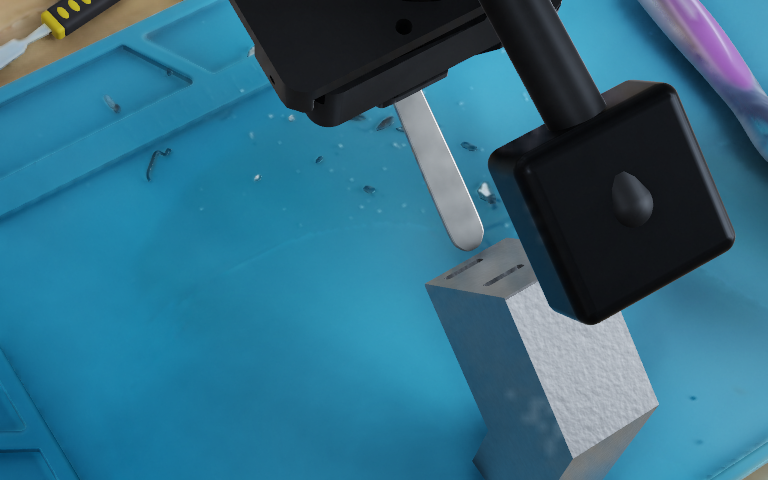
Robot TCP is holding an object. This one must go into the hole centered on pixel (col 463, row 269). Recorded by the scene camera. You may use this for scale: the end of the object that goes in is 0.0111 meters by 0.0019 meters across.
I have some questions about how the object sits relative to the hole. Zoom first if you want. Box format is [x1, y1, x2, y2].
[380, 80, 610, 310]
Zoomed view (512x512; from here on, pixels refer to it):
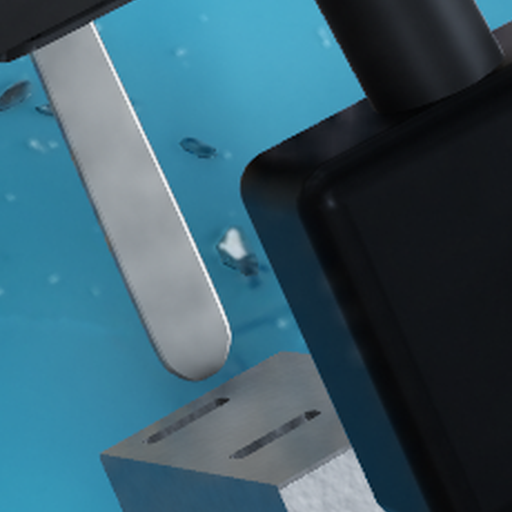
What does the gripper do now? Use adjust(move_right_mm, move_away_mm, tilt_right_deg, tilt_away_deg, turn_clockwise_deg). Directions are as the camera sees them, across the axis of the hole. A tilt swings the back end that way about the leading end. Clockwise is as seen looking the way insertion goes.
adjust(-5.1, -8.3, 0, 4, -9)
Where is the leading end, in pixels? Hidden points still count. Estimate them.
[208, 376]
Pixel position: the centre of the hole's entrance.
[186, 420]
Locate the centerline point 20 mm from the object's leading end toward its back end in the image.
[151, 245]
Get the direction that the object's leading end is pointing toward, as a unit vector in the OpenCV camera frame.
[0.40, 0.87, 0.29]
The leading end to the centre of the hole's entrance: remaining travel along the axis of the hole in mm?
2.2 mm
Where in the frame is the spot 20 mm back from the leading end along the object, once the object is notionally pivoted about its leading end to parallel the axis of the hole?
[151, 242]
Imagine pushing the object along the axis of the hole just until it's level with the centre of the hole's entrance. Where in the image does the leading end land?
[215, 390]
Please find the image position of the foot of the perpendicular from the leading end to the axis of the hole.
[179, 405]
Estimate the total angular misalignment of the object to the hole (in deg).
4
